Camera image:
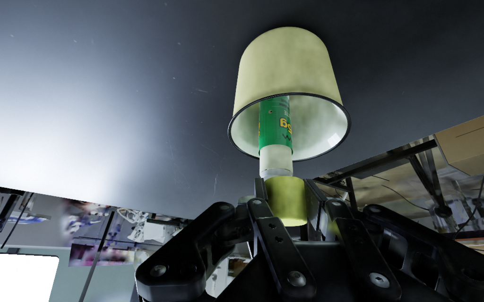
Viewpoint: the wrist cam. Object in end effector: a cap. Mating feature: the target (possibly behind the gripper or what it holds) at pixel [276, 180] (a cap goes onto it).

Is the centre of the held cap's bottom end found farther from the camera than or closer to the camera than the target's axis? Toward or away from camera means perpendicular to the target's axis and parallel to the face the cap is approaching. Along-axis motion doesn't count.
closer

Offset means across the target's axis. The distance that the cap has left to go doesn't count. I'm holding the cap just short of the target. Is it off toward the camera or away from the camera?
It's off toward the camera.

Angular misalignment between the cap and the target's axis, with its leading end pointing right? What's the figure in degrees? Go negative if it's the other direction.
0

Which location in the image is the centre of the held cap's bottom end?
(283,183)

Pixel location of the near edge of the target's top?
(275,174)

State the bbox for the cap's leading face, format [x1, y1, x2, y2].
[264, 175, 303, 189]

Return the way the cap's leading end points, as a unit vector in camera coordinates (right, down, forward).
[0.05, -0.88, 0.47]

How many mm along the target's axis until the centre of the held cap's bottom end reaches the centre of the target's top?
4.2 mm

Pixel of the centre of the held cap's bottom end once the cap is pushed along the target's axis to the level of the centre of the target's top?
(283,177)

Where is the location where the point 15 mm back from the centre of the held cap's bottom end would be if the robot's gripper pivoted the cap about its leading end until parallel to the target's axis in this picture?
(284,202)

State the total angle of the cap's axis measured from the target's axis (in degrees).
1
